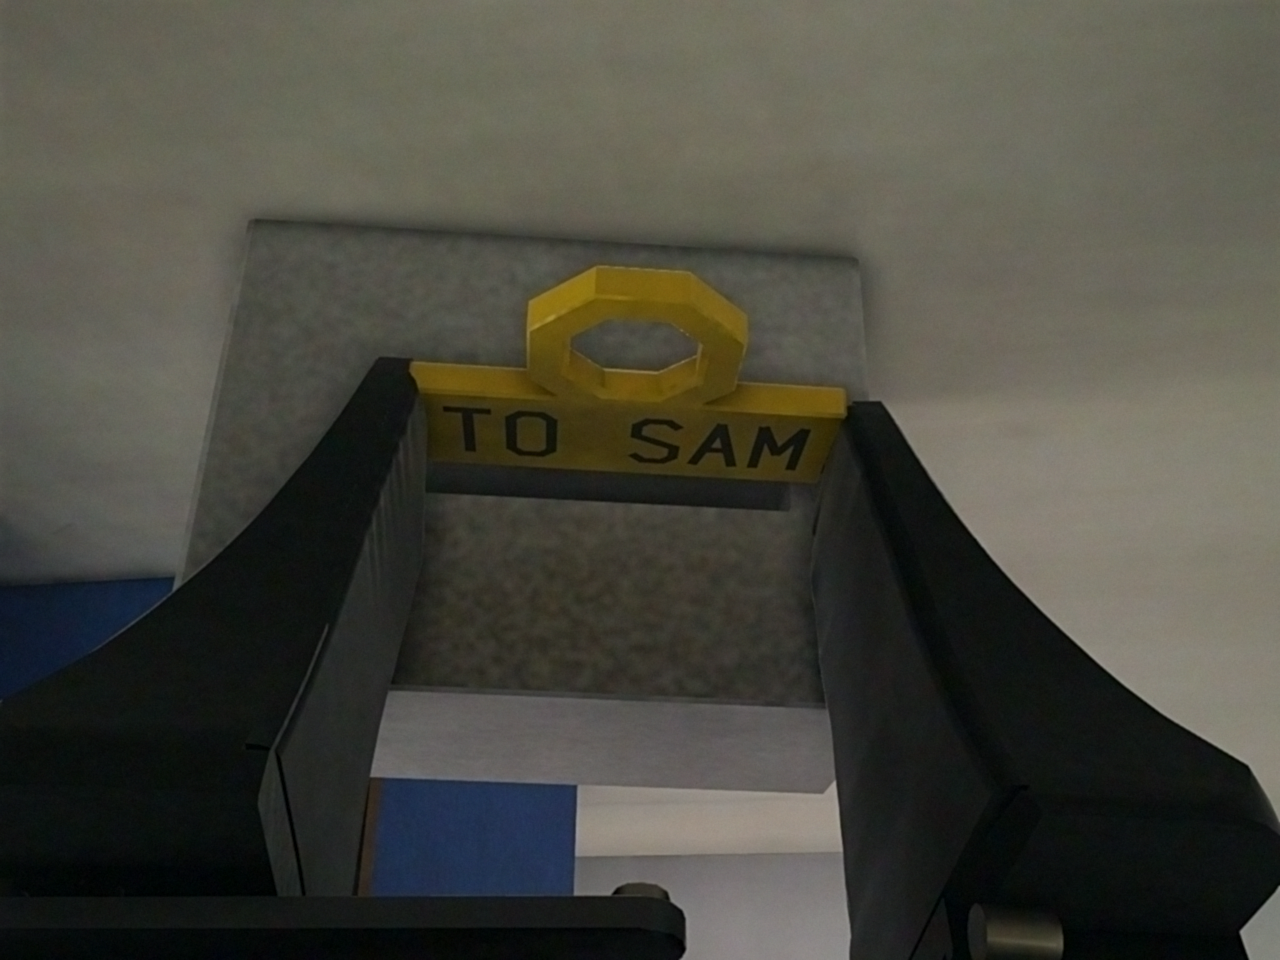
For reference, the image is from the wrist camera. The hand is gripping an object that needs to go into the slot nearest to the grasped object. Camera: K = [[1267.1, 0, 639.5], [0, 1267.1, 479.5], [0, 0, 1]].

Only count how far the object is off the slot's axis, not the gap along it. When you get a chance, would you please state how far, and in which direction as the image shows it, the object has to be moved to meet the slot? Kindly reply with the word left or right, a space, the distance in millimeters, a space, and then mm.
left 3 mm
